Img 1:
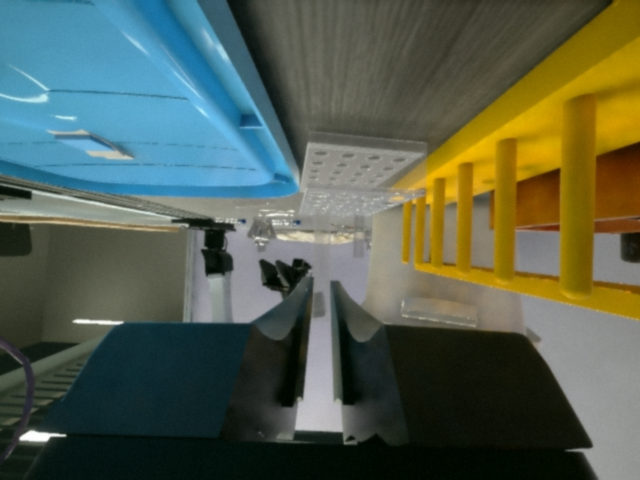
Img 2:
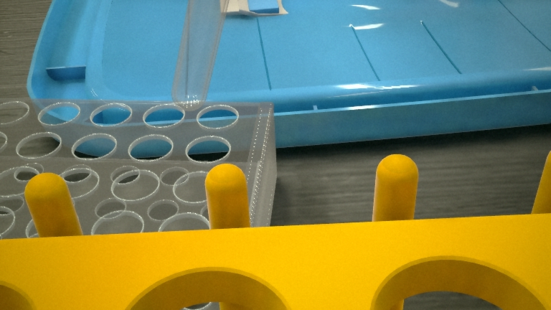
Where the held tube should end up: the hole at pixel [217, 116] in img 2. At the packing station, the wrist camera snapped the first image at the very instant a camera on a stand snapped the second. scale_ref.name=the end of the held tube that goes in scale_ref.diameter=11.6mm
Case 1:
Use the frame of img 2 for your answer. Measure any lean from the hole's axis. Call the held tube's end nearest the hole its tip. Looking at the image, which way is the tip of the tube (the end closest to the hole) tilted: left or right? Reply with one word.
left

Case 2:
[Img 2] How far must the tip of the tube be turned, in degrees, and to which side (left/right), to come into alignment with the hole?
16.7 degrees, right

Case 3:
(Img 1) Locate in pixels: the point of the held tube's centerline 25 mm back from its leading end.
(322, 239)

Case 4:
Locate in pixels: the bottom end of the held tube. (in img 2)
(186, 107)

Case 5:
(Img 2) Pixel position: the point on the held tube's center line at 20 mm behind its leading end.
(197, 56)

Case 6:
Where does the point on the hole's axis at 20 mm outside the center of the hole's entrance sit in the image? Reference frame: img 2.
(211, 65)

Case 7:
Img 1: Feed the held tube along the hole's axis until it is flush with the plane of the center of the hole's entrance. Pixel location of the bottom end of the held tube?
(323, 197)

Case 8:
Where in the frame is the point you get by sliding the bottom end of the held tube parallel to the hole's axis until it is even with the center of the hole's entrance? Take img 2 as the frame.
(188, 122)

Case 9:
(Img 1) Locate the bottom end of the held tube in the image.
(322, 205)

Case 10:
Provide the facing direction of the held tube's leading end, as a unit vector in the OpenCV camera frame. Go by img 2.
[-0.25, 0.77, 0.59]

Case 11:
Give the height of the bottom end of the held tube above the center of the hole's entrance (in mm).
5.9

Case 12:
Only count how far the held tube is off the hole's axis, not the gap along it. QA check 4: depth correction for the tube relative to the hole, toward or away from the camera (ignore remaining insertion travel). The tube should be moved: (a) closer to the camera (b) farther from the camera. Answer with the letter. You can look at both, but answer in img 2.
b

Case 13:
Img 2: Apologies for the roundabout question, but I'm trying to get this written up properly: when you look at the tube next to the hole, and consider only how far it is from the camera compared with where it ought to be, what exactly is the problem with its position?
It's too close to the camera

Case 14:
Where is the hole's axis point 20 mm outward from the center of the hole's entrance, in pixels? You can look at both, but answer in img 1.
(318, 224)

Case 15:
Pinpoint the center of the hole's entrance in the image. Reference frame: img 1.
(319, 194)

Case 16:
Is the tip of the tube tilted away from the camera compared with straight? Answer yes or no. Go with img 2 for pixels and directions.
yes

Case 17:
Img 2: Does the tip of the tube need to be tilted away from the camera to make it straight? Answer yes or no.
no
